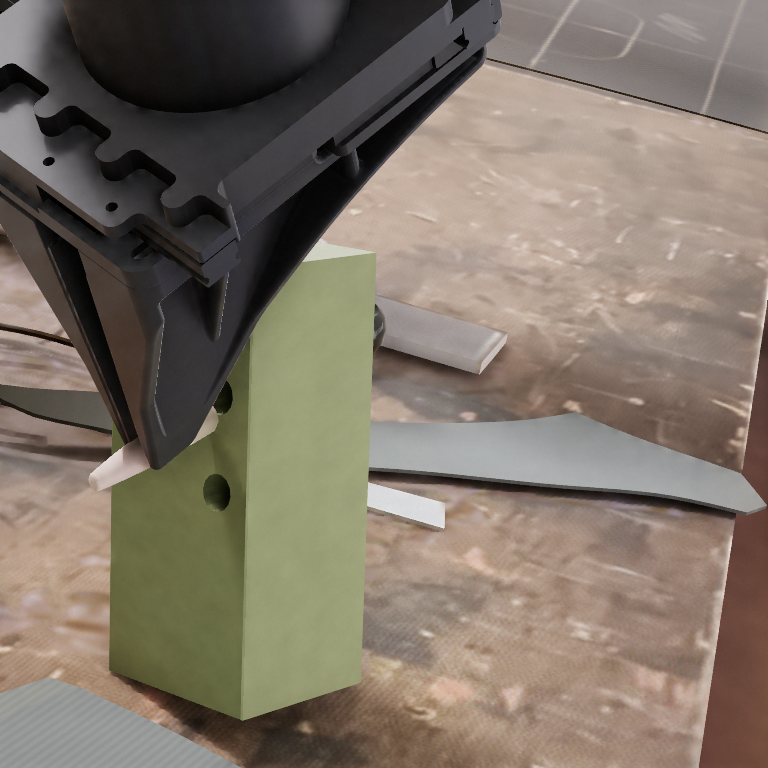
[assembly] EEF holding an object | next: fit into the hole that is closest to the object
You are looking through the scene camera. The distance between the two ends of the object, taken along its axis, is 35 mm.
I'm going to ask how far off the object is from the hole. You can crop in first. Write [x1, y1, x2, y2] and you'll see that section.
[90, 350, 250, 510]
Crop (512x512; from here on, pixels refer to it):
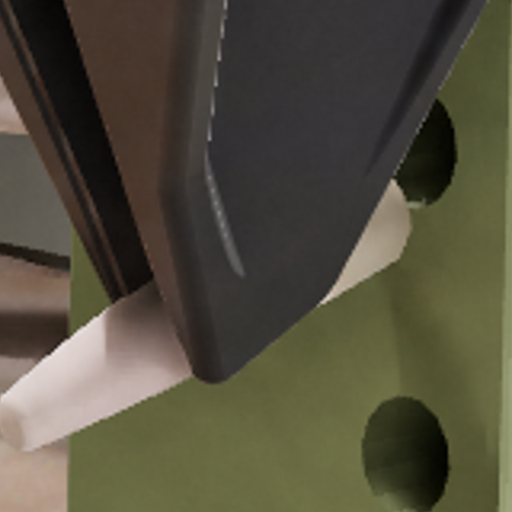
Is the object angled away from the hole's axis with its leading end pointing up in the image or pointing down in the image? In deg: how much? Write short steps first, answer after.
Leading end at (388, 200)
30 mm back along its center line: (60, 389)
If it were straight, that would be at (77, 258)
The difference has a component of 127.9 px down in the image
At about 14.06 px/mm, that's 127.9 / 14.06 = 9.1 mm
Its back end leans asin(9.1 / 30) = 18° that way, so its leading end points up in the image
Final answer: up, 18 degrees
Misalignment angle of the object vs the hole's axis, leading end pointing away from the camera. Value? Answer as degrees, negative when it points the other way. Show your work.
If it were straight, the object would be seen about 48° from end-on
It's seen about 64° from end-on
Its back end leans 64 - 48 = 16° away from the camera, so its leading end points towards the camera
Final answer: -16
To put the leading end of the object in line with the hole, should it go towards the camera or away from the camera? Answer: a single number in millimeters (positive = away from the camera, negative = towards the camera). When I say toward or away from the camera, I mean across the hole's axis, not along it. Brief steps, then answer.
Leading end at (388, 200), hole at (412, 146)
Gap along the axis ≈ 1.4 mm
Pushed straight in, it lands at (401, 197)
Its miss has a component of 19.6 px away from the camera
Scale that way ≈ 9.16 px/mm
Offset = 19.6 / 9.16 = 2.1 mm
Final answer: -2.1
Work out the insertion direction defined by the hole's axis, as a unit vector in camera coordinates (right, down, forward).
[0.68, -0.13, 0.72]
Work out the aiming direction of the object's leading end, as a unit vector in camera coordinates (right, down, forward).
[0.74, -0.45, 0.50]
